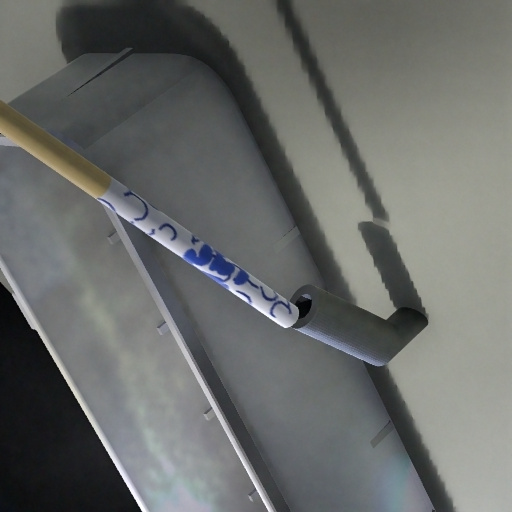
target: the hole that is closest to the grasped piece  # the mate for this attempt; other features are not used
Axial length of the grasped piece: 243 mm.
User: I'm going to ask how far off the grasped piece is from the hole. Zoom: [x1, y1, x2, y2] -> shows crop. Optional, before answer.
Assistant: [220, 270, 370, 420]
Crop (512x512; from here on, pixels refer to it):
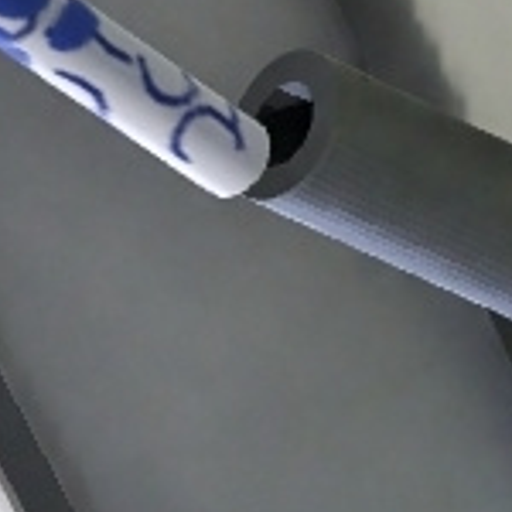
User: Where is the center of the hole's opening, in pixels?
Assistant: (282, 124)
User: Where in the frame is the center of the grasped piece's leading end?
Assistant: (244, 165)
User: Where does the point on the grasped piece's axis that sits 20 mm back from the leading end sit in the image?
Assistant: (83, 52)
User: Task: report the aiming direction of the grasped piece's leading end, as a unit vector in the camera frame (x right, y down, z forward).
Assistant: [0.68, 0.48, 0.55]
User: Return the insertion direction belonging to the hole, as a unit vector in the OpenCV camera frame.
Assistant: [0.74, 0.35, 0.58]
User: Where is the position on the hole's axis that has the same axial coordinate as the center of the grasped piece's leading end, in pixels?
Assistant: (225, 97)
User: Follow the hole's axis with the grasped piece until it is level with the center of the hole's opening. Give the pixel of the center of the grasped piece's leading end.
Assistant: (302, 191)
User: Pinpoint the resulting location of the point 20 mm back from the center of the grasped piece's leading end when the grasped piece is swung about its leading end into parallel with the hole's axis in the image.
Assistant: (69, 84)
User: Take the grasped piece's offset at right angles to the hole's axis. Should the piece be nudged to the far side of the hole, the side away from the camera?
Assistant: Yes
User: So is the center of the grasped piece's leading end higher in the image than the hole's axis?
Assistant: No
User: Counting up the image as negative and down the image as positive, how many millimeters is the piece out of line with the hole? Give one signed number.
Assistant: +4.5 mm
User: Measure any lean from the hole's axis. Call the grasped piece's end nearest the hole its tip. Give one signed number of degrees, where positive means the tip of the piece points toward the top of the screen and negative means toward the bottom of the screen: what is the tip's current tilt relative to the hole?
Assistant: -8.2
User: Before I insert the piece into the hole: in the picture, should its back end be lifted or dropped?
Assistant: Dropped
